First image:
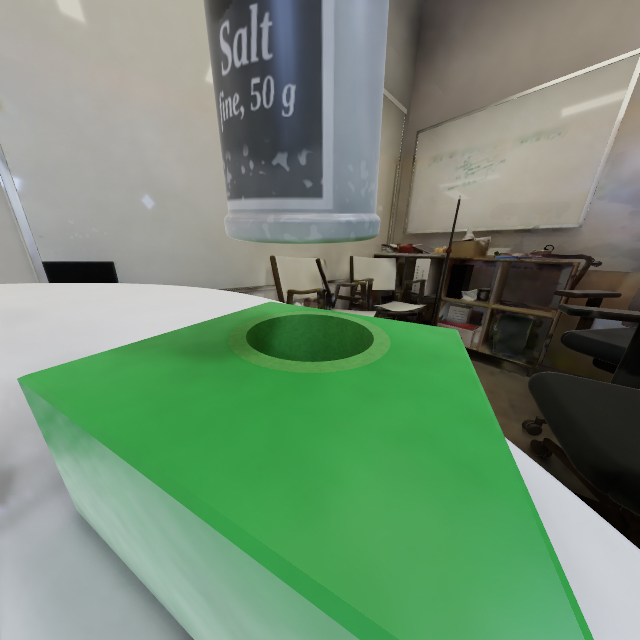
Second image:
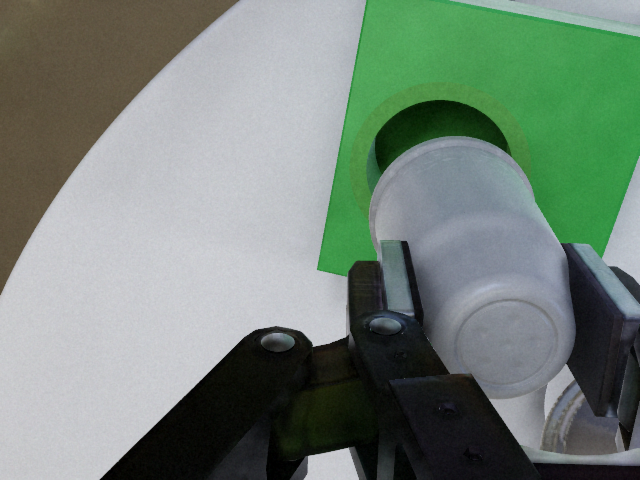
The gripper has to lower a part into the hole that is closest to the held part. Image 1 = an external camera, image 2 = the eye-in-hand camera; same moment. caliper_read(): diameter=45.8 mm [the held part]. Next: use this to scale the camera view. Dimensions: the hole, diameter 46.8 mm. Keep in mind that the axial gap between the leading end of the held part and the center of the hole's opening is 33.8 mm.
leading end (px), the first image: (304, 235)
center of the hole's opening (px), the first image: (310, 331)
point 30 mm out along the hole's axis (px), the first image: (312, 248)
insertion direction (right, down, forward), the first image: [-0.03, 0.95, 0.30]
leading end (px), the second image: (449, 214)
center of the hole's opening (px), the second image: (438, 171)
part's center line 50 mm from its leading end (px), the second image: (484, 294)
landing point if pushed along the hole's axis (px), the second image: (450, 177)
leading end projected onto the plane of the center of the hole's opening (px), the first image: (303, 334)
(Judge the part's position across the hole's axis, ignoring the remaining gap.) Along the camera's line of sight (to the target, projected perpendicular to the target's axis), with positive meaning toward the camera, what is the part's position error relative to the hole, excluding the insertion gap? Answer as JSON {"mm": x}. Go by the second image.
{"mm": -1.7}
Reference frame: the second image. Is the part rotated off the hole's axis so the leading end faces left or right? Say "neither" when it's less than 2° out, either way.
left
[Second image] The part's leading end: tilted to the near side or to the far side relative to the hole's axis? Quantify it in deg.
0°
